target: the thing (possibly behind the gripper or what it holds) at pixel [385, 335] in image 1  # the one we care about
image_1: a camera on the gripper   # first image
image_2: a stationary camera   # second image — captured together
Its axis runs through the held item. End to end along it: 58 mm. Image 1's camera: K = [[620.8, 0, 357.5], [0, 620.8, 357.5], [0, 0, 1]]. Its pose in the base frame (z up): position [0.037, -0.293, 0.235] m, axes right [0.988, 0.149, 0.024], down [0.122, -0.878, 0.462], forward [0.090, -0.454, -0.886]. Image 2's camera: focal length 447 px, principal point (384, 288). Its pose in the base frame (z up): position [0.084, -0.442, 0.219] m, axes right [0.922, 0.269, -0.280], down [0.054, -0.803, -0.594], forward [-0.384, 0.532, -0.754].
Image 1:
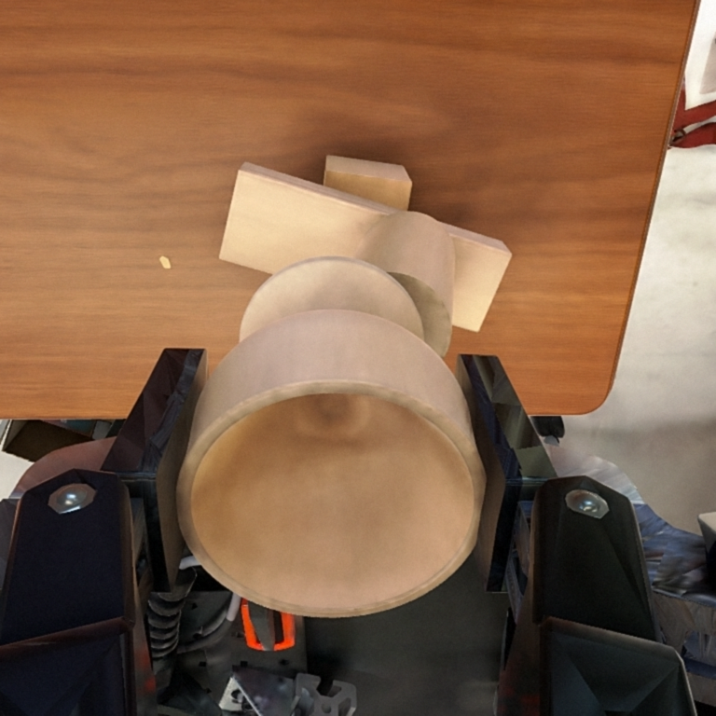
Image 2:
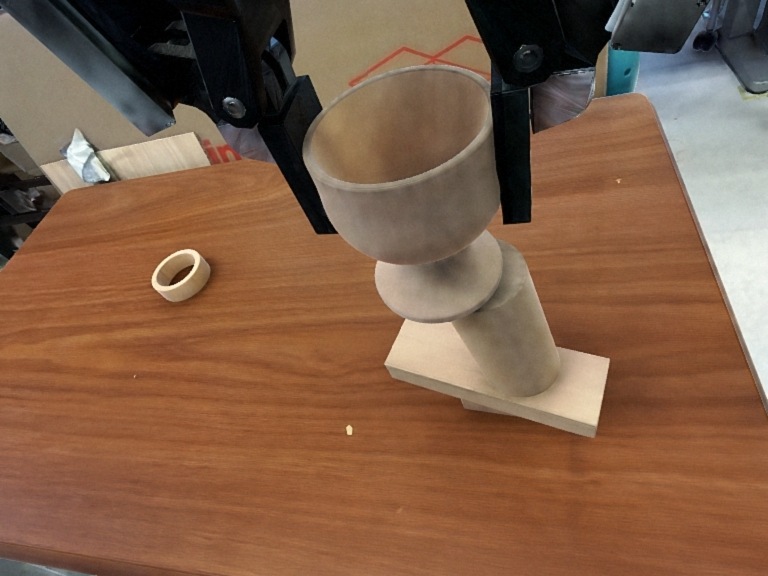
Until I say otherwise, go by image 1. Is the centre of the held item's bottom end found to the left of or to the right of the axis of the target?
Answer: left
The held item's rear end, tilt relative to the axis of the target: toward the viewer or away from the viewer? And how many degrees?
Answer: away, 1.2°
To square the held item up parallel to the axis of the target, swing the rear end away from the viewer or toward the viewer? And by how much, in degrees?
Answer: toward, 1.2°
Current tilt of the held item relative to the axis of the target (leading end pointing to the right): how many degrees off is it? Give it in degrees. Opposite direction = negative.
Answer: -1.0
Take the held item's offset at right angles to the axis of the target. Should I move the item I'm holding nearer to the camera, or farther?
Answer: I should move it farther.
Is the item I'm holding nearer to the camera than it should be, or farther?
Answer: It's nearer than it should be.
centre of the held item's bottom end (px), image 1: (332, 339)
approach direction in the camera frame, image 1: [-0.02, -0.46, 0.89]
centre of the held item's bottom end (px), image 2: (438, 271)
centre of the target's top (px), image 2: (476, 272)
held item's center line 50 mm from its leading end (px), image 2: (403, 147)
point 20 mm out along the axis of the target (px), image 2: (468, 229)
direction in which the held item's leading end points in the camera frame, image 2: [0.26, 0.58, 0.77]
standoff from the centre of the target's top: 1.7 mm
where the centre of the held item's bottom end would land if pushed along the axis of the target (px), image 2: (439, 275)
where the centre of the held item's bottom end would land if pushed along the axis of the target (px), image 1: (332, 336)
